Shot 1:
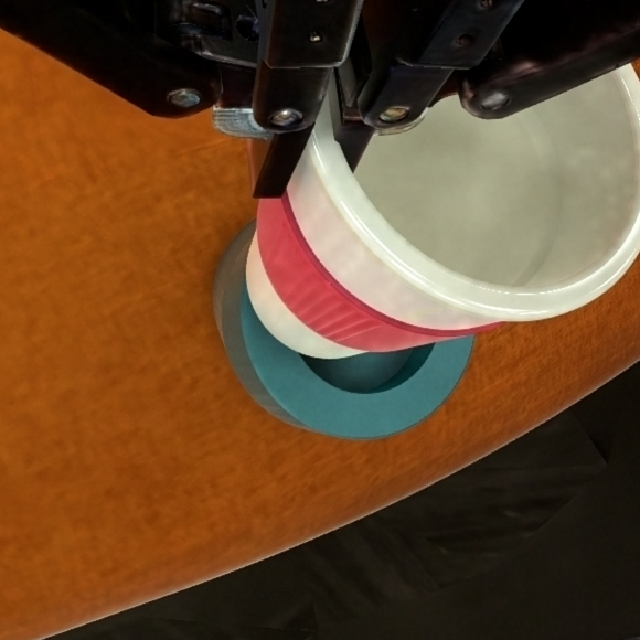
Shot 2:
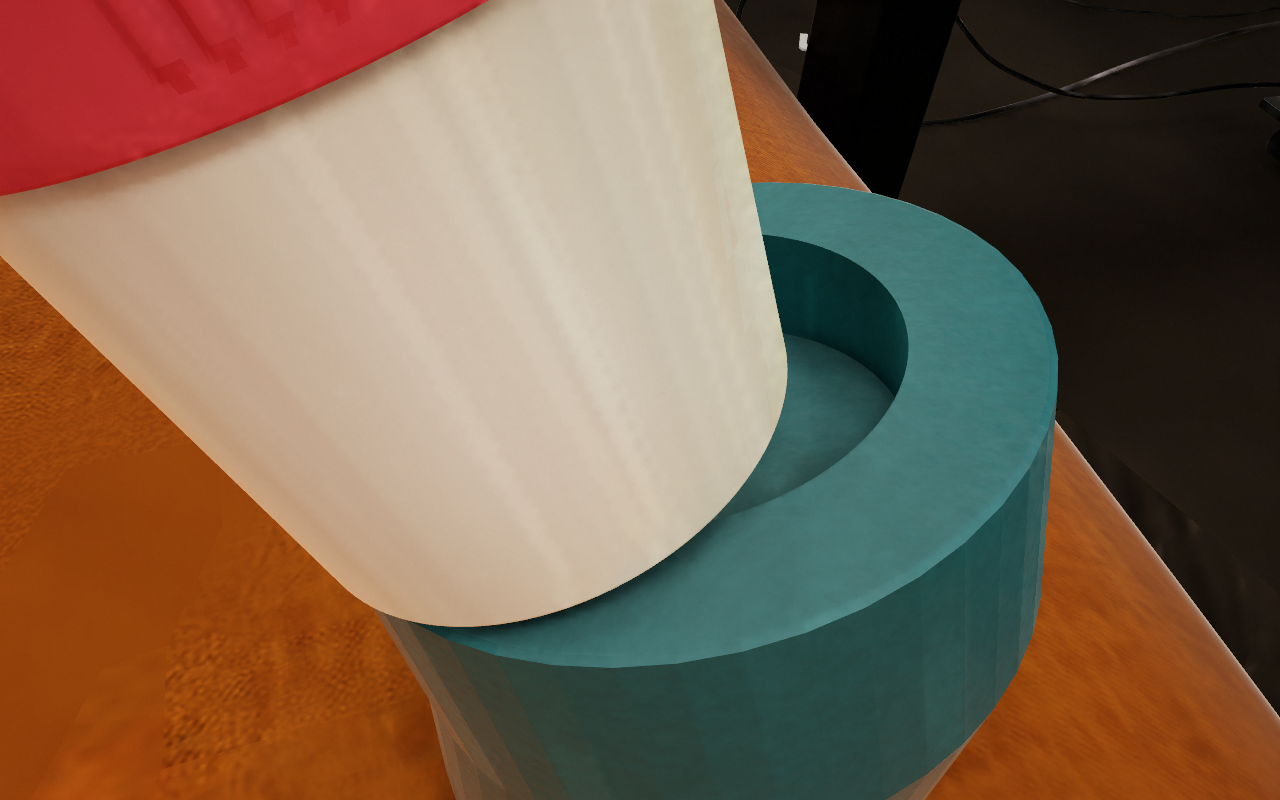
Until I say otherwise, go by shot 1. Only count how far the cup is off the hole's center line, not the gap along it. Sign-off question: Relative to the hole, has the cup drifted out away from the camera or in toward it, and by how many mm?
In toward the camera, 15 mm
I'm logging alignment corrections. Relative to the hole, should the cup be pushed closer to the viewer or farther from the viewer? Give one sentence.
It should be pushed farther from the viewer.
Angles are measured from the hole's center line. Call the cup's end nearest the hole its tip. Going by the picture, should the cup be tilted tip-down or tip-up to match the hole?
tip-up
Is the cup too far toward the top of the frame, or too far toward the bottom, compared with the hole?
Too far toward the top
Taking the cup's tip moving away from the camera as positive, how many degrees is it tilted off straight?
2.9°
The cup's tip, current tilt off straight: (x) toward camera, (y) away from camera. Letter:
y
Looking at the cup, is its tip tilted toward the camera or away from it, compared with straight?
away
